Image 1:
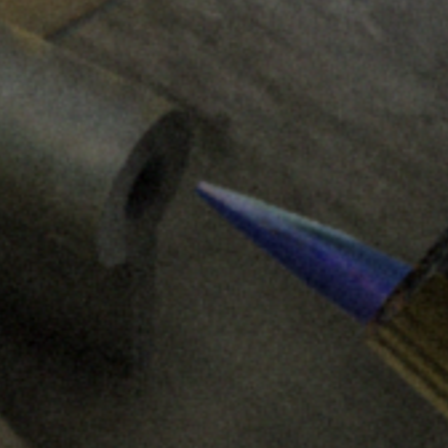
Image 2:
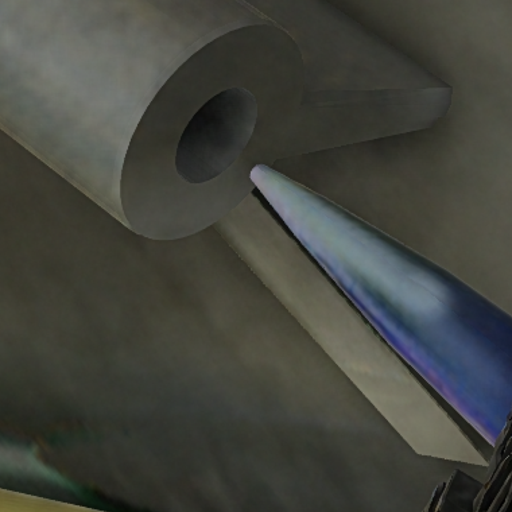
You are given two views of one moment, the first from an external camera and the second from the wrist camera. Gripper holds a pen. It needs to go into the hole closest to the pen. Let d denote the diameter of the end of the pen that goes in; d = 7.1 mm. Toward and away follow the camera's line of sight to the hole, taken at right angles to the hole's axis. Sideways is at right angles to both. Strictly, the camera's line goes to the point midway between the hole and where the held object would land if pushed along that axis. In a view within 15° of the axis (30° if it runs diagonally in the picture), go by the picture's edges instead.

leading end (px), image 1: (197, 186)
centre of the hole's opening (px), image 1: (146, 187)
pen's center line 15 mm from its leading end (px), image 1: (306, 249)
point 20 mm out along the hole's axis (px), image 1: (293, 264)
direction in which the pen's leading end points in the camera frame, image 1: [-0.82, -0.38, 0.42]
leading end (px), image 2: (255, 170)
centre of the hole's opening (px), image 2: (217, 136)
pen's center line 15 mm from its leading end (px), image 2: (398, 290)
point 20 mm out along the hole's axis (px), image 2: (406, 275)
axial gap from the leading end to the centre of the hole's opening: 6.3 mm
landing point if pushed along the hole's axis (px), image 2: (195, 126)
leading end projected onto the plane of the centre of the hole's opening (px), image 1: (152, 163)
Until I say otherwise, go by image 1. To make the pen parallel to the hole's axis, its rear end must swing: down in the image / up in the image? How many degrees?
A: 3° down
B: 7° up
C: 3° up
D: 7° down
C
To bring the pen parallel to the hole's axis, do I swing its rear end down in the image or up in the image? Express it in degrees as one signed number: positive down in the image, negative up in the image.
-3
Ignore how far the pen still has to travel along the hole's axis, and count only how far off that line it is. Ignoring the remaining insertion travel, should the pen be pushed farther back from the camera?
Yes.
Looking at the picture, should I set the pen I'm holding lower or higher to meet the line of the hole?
lower
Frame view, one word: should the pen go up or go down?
down
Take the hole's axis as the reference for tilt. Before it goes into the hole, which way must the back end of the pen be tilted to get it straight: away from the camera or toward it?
The back end must be tilted 3° away from the camera.
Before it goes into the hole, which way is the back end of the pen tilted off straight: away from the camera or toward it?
The back end is tilted 3° toward the camera.
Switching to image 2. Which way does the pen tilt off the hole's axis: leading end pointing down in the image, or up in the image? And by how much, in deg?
3° up
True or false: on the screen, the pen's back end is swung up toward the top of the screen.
False
